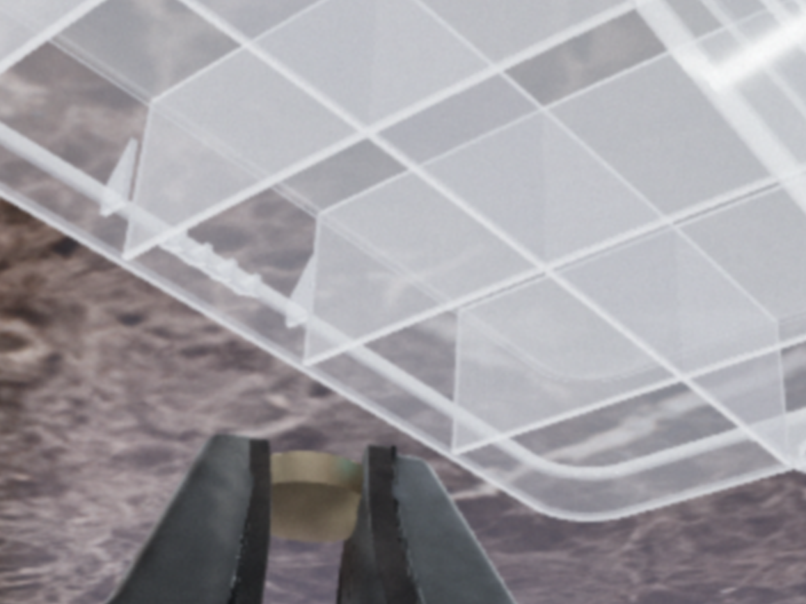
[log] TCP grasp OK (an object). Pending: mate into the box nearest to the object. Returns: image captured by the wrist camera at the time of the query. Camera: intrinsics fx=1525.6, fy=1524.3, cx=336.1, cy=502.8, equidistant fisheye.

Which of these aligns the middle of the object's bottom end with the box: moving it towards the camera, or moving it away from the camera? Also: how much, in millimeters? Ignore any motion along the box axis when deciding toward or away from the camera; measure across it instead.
0.1 mm towards
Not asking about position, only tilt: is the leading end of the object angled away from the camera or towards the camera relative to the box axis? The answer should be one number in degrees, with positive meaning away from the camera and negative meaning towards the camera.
0.7
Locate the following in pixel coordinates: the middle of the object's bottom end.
(312, 468)
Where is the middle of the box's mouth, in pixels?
(331, 263)
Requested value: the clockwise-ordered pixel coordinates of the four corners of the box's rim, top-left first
(128, 260), (367, 137), (539, 268), (302, 363)
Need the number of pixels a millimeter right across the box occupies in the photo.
10.7
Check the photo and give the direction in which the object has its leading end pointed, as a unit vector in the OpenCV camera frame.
[0.06, -0.90, 0.43]
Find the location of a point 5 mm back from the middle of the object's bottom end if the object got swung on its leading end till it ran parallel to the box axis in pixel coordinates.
(308, 520)
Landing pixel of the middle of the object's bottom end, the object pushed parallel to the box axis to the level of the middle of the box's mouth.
(328, 263)
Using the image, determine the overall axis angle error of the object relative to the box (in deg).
0.7
